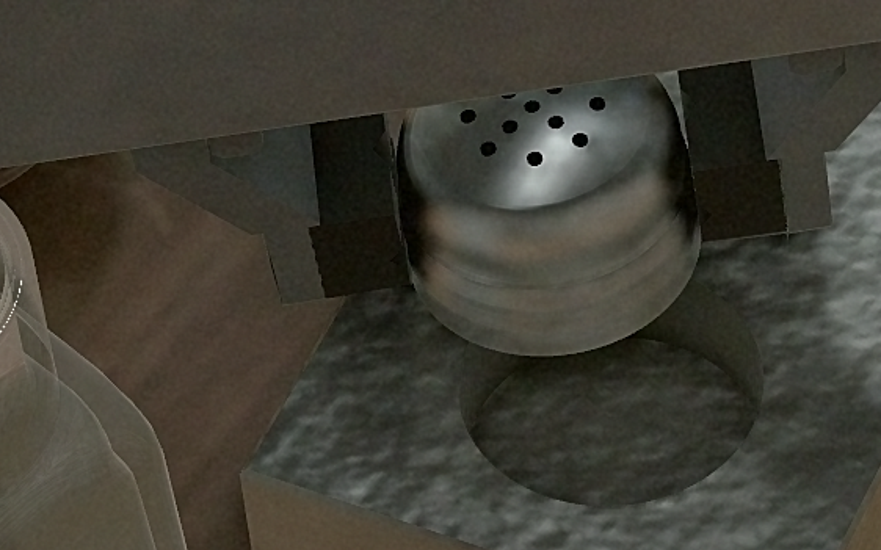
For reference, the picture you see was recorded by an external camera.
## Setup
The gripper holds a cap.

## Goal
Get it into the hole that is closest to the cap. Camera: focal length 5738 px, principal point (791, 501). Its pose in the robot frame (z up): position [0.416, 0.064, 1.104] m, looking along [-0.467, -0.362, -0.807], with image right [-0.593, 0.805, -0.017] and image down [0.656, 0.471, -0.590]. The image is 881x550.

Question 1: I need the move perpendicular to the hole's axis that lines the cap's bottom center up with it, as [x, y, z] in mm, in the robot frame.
[10.6, 15.8, 0.0]
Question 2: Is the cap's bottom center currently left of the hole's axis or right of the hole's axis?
Left
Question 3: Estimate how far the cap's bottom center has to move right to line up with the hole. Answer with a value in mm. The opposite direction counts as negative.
+5
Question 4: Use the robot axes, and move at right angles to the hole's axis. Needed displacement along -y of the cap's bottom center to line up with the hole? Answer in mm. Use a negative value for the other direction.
-16
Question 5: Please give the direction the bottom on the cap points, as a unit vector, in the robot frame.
[0.00, 0.07, -1.00]
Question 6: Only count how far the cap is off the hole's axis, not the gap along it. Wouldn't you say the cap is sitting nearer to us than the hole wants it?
No
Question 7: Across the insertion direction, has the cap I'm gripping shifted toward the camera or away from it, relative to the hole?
It has shifted away from the camera.
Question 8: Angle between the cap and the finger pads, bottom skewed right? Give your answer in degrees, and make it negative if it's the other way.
0
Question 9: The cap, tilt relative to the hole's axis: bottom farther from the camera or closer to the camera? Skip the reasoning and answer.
Closer
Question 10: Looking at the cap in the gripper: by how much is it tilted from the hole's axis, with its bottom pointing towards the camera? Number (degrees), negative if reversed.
+2
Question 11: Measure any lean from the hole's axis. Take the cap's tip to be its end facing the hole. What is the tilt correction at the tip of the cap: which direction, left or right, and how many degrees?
Left, 3°
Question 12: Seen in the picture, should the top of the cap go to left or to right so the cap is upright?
right
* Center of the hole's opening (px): (610, 382)
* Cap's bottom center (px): (554, 243)
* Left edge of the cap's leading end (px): (408, 259)
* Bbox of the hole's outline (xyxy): [458, 263, 762, 505]
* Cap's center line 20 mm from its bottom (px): (534, 122)
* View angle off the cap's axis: 41°
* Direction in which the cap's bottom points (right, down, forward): [0.08, 0.62, 0.78]
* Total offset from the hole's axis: 19 mm
